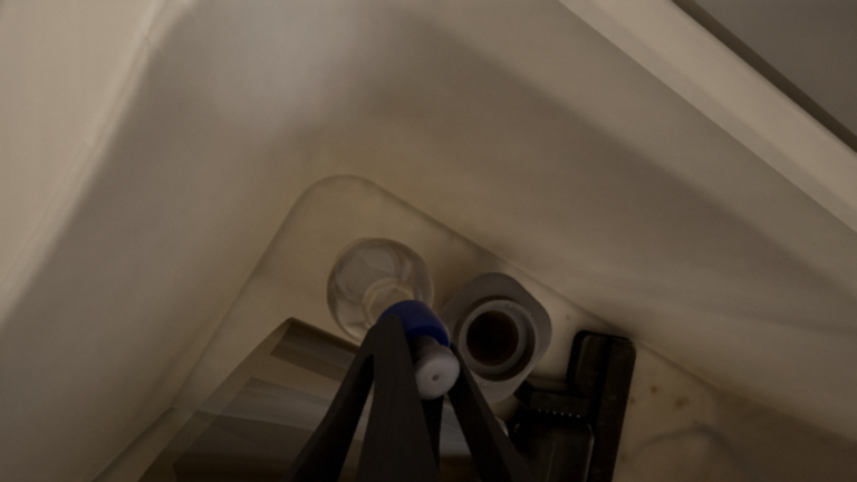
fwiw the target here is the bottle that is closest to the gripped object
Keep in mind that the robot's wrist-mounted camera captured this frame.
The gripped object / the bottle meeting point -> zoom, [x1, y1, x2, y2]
[330, 240, 480, 390]
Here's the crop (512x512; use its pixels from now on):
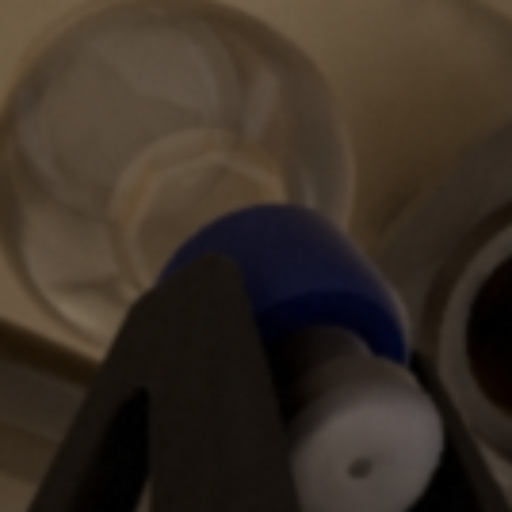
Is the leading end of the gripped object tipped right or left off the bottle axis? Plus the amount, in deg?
Left, 11°
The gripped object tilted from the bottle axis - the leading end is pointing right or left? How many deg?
Left, 11°
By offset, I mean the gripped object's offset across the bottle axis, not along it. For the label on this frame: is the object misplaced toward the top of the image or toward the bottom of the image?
Bottom
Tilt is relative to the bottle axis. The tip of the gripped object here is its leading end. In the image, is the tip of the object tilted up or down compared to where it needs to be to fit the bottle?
up
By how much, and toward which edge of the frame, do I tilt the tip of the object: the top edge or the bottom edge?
18° toward the bottom edge
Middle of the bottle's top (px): (213, 237)
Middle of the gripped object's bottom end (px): (258, 306)
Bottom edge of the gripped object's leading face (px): (246, 405)
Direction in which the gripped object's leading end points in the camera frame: [-0.37, -0.31, 0.87]
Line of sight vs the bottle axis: 12°
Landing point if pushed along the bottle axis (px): (248, 291)
